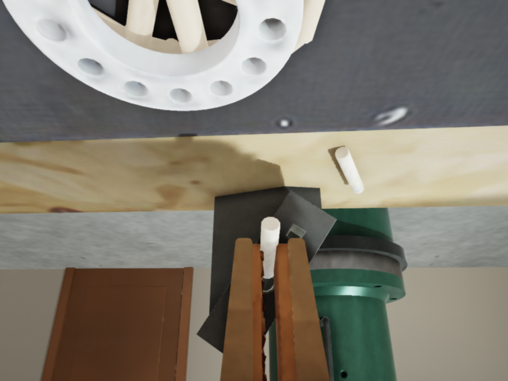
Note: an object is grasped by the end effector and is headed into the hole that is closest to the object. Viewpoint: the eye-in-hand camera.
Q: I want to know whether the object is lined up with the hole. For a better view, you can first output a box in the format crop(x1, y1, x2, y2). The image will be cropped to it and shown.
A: crop(190, 210, 330, 350)
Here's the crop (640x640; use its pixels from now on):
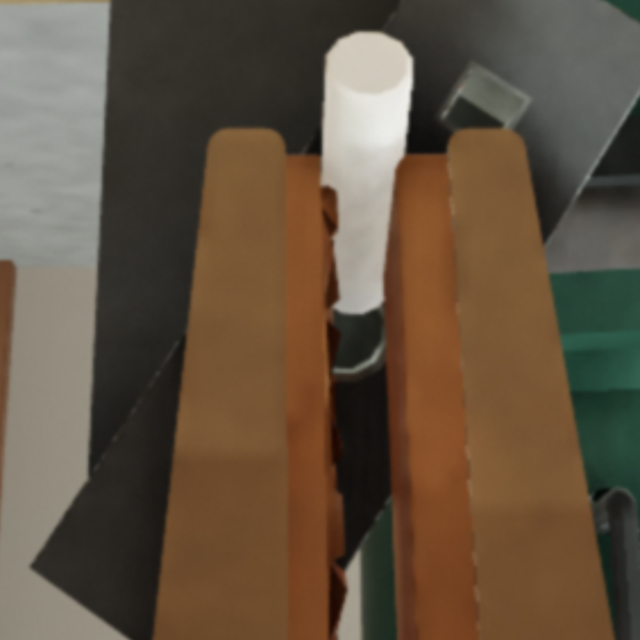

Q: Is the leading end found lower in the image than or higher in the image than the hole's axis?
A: higher

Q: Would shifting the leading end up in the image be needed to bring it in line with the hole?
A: no

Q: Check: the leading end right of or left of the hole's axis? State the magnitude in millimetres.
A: right, 0.6 mm

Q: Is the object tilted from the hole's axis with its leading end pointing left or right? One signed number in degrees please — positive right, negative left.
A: -2

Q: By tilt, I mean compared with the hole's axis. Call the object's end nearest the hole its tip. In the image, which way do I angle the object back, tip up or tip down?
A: Tip up

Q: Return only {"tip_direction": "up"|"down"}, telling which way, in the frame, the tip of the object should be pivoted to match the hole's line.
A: {"tip_direction": "up"}
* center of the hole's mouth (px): (344, 327)
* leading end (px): (353, 283)
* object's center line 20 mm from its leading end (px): (366, 101)
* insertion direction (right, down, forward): [0.02, 0.24, 0.97]
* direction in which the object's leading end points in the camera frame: [-0.01, 0.66, 0.75]
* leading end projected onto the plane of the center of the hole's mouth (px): (352, 286)
